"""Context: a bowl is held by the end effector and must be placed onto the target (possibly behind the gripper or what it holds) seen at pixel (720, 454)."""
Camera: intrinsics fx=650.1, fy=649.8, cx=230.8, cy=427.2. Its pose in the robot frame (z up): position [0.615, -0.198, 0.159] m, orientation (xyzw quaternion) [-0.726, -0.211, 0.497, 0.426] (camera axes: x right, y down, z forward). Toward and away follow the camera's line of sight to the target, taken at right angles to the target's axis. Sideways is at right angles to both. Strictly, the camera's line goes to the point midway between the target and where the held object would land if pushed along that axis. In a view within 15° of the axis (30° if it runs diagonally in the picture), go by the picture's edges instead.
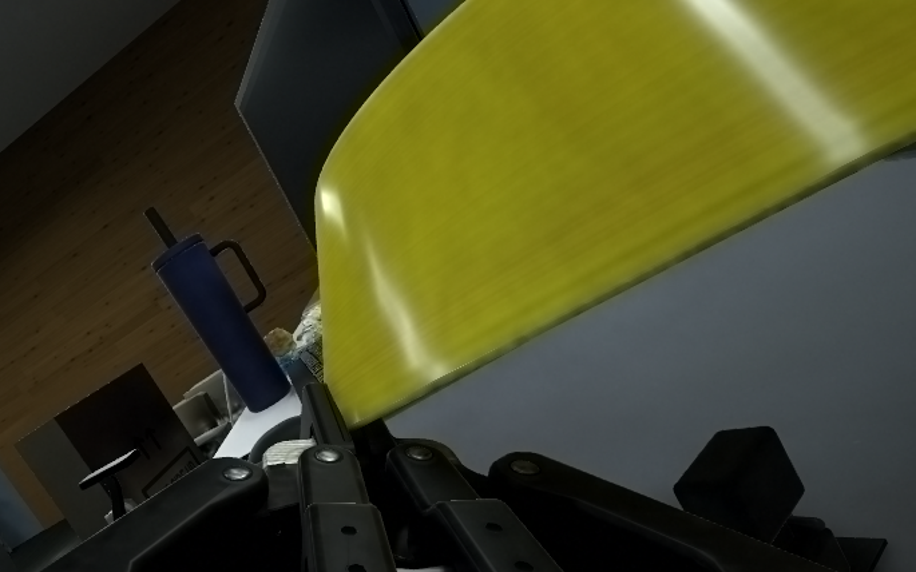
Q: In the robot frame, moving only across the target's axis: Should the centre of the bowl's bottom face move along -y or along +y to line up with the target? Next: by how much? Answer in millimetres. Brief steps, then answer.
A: Move right ≈ -1.6 mm, along [0.85, 0.53, 0.00]
Move farther from the camera ≈ 2.3 mm, along [-0.53, 0.85, 0.00]
y: -1.6 × 0.53 + 2.3 × 0.85 = 1.1 mm
So: 1.1 mm +y
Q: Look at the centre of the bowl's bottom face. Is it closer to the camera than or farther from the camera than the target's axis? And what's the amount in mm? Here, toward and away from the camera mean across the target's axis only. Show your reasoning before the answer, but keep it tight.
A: Bottom at (638, 284), target at (720, 454)
Gap along the axis ≈ 53.3 mm
Pushed straight on, it lands at (729, 456)
Its miss has a component of 4.2 px closer to the camera
Scale that way ≈ 1.84 px/mm
Offset = 4.2 / 1.84 = 2.3 mm
So: 2.3 mm closer
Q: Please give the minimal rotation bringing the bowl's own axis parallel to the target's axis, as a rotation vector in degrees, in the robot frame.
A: [11, 10, 0]
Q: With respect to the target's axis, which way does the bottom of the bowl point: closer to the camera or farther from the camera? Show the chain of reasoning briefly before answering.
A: If it were straight, the bowl would be seen about 75° from end-on
It's seen about 90° from end-on
Its top leans 90 - 75 = 15° farther from the camera, so its bottom points closer to the camera
So: Closer
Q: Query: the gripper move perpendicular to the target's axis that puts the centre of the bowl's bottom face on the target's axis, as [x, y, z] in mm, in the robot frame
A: [-2.6, 1.1, 0.0]
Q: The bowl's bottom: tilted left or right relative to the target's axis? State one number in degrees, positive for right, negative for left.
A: 2
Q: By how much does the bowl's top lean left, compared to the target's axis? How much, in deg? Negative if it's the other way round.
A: 2
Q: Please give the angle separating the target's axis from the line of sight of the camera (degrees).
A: 62
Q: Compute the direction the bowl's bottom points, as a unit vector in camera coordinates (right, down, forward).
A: [0.46, 0.89, -0.09]
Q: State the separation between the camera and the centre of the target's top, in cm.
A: 22.1 cm
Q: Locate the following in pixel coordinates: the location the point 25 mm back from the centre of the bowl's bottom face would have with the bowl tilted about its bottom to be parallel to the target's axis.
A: (593, 198)
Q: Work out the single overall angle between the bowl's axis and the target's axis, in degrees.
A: 15
